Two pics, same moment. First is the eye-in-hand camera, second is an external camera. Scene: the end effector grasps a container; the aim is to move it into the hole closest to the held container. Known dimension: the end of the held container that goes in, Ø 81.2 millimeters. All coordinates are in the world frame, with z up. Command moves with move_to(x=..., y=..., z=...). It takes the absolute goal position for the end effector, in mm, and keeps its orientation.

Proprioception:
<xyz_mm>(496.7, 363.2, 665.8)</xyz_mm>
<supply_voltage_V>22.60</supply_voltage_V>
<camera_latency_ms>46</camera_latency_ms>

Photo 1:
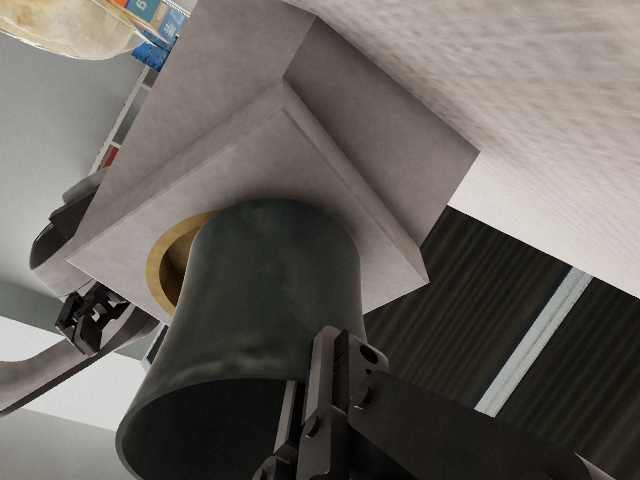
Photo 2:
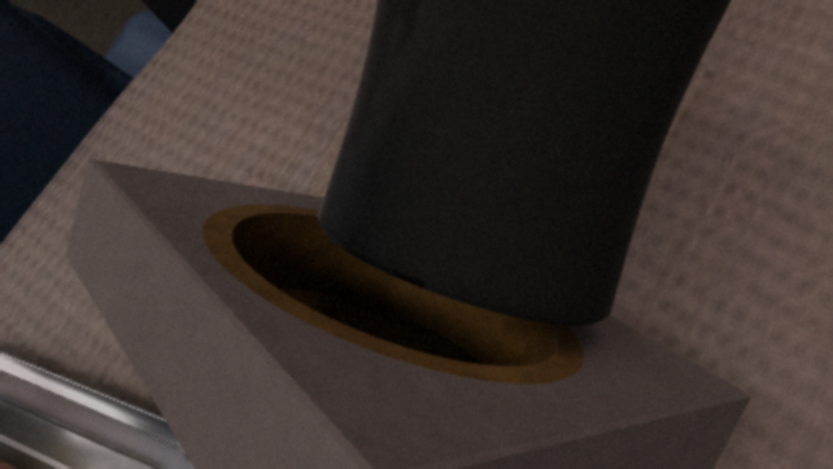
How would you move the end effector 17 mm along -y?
move_to(x=496.7, y=346.2, z=665.8)
